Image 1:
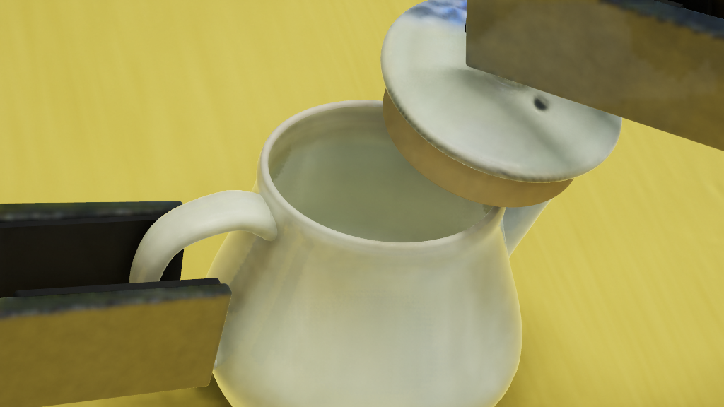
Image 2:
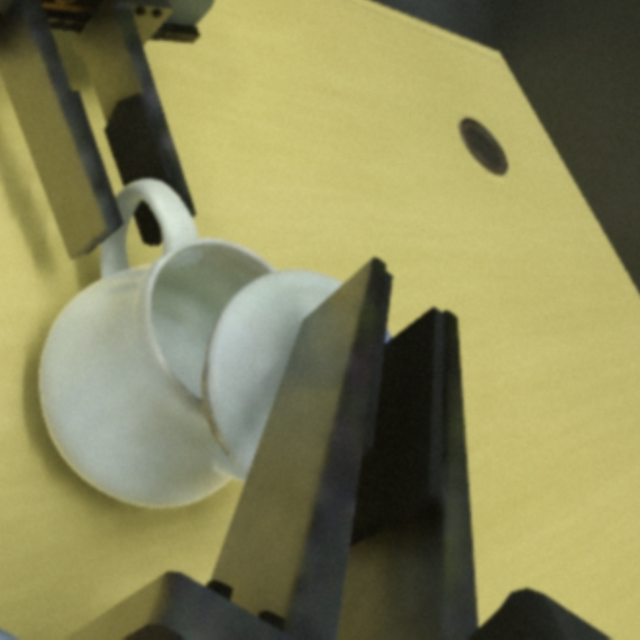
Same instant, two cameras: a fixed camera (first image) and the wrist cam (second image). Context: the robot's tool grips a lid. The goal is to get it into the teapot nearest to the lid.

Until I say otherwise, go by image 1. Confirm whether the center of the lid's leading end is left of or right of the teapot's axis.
right
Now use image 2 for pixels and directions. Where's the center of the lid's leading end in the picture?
(284, 389)
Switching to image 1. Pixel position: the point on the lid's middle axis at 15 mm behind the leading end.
(501, 88)
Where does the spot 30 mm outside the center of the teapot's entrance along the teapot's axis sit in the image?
(399, 69)
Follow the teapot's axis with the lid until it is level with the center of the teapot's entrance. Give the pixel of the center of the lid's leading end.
(476, 159)
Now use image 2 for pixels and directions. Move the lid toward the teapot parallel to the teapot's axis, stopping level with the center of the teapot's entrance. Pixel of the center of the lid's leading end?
(267, 399)
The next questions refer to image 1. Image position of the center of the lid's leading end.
(481, 130)
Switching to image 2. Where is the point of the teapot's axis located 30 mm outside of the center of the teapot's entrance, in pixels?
(292, 280)
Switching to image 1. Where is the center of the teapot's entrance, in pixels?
(384, 169)
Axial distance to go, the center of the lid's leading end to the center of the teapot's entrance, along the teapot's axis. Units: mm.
9.0 mm
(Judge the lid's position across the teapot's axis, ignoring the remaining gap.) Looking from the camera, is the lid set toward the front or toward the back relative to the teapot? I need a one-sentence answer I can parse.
It is set toward the back.
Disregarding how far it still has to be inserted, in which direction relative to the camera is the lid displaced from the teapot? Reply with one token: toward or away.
away
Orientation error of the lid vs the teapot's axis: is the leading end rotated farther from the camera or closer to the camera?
farther
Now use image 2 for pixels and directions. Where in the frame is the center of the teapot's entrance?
(235, 323)
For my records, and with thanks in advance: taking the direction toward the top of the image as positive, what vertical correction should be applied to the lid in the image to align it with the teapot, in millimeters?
+24.4 mm
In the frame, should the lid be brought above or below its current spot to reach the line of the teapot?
Above
